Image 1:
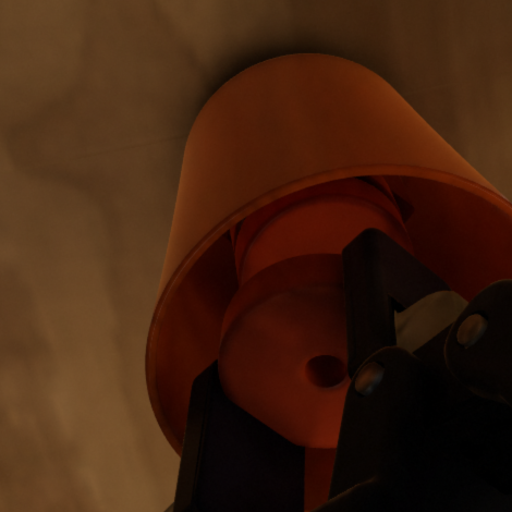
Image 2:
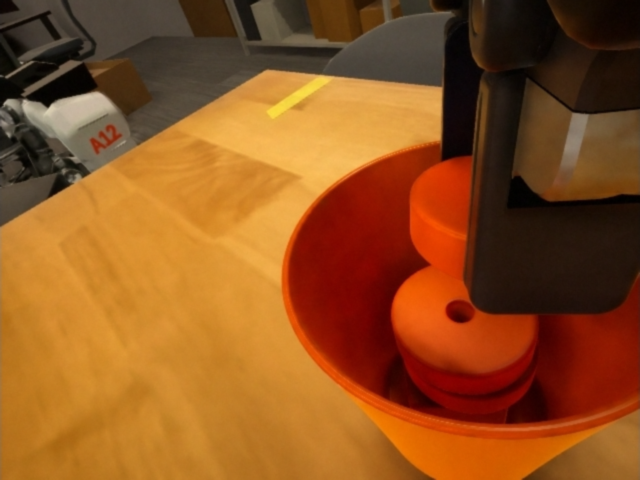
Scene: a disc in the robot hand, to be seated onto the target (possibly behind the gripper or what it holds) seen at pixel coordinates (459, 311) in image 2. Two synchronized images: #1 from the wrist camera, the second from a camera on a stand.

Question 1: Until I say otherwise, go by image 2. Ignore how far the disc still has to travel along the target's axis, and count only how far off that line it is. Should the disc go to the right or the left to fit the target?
It should go to the left.

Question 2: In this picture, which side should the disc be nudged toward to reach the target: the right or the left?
It should be nudged toward the left.

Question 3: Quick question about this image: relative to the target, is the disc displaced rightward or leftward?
It's displaced rightward.

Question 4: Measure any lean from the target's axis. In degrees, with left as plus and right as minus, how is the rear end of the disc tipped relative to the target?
-3°

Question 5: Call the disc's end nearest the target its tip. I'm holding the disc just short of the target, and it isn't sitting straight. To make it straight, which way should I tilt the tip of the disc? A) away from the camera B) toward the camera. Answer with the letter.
A

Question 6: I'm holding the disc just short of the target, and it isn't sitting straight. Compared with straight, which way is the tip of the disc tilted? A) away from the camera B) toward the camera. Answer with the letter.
B
